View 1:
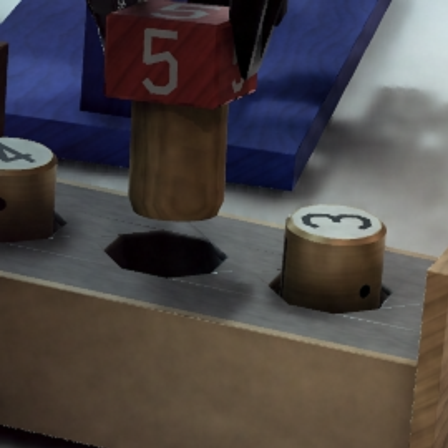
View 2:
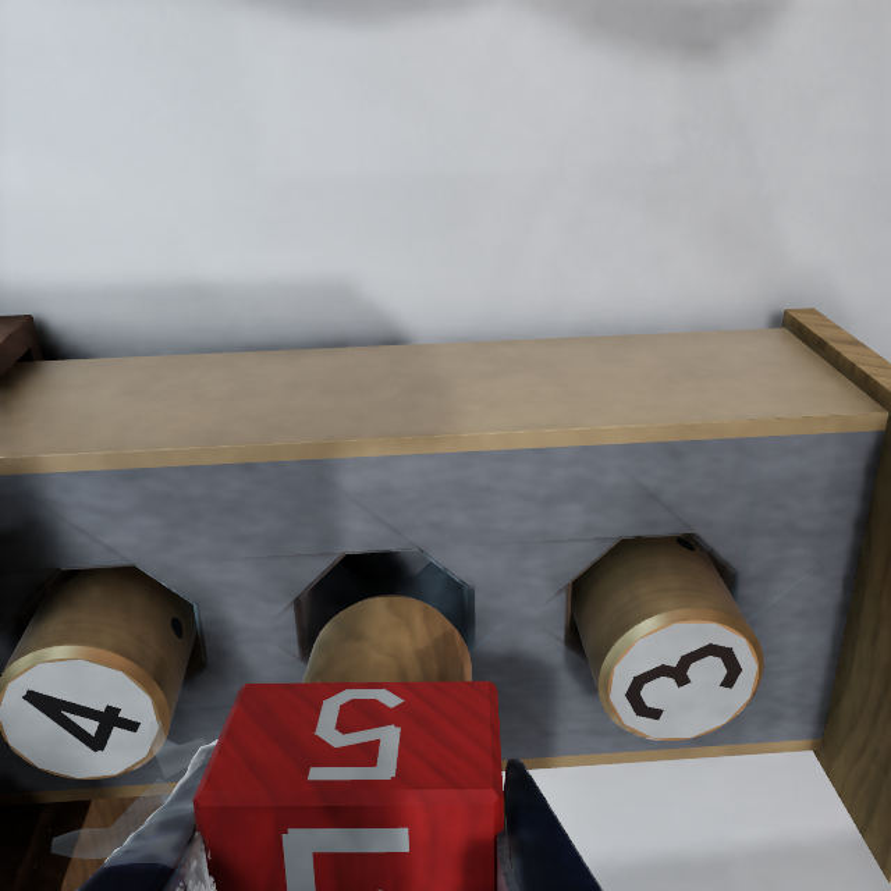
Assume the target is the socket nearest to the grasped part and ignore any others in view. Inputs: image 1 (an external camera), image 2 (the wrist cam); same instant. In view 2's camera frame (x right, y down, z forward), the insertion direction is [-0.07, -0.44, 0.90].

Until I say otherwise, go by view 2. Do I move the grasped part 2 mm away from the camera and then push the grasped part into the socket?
No. Tilt the grasped part's back end 5° right and 8° away from the camera, pivoting on its leading end. Then make that move, and push it straight in.

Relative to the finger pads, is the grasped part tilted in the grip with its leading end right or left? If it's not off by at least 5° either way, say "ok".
ok

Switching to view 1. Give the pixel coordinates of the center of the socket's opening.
(165, 253)

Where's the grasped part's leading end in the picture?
(175, 212)

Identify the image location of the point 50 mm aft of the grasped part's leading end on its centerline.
(184, 15)

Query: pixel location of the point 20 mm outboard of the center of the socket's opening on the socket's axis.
(171, 179)

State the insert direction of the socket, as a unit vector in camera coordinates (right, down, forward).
[-0.10, 0.92, 0.37]

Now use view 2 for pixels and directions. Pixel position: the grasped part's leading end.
(392, 657)

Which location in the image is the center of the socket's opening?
(386, 626)

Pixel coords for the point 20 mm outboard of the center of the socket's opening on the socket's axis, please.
(387, 711)

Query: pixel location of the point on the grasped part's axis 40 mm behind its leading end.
(365, 844)

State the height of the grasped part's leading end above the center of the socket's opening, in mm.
11 mm

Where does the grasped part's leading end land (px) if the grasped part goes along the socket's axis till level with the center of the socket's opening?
(391, 615)

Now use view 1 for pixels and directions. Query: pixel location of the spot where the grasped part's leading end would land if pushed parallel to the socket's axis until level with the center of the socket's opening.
(172, 251)
